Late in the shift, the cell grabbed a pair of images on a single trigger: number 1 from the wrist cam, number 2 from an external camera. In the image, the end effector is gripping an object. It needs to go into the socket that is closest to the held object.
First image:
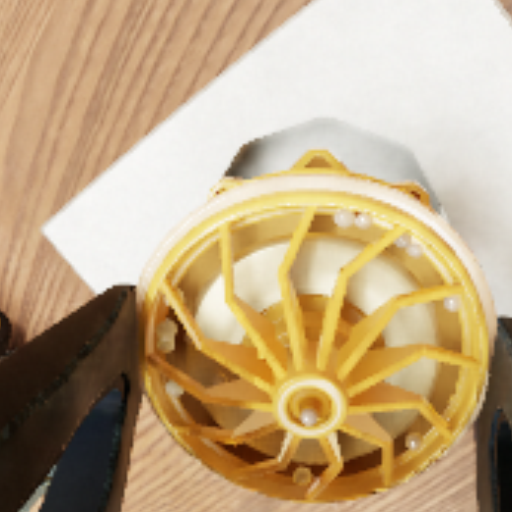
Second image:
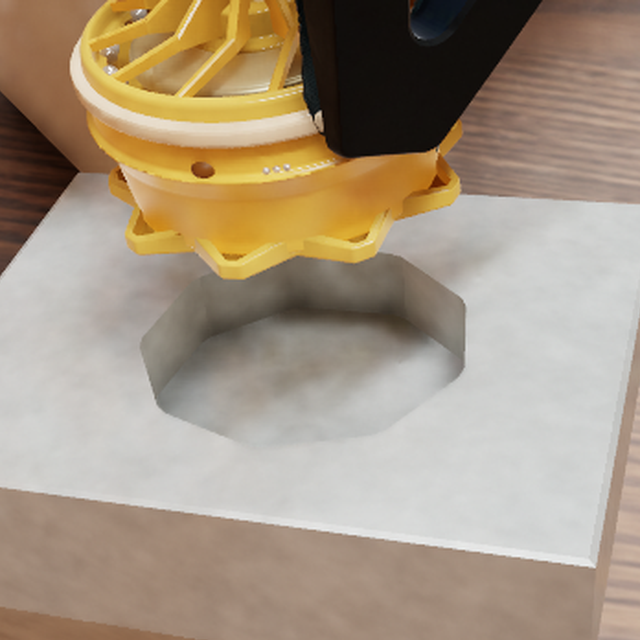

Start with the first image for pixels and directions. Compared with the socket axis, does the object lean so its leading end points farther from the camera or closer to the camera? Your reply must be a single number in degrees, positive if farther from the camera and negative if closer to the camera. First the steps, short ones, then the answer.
Leading end at [316, 297]
30 mm back along its center line: [308, 383]
If it were straight, that would be at [308, 392]
The difference has a component of 9.3 px closer to the camera
At about 6.52 px/mm, that's 9.3 / 6.52 = 1.4 mm
Its tail end leans asin(1.4 / 30) = 3° that way, so its leading end points farther from the camera
So: 3
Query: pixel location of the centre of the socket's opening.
[323, 240]
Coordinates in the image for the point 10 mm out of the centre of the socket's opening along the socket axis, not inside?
[322, 257]
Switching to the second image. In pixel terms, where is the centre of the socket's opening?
[303, 338]
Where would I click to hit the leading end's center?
[286, 177]
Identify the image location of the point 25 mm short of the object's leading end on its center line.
[259, 11]
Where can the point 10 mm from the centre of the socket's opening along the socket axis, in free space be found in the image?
[297, 284]
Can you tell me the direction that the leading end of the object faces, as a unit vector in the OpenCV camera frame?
[0.16, 0.73, 0.67]
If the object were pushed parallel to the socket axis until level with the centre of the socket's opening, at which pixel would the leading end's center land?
[305, 339]
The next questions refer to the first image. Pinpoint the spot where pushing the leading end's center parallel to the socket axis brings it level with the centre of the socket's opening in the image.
[321, 240]
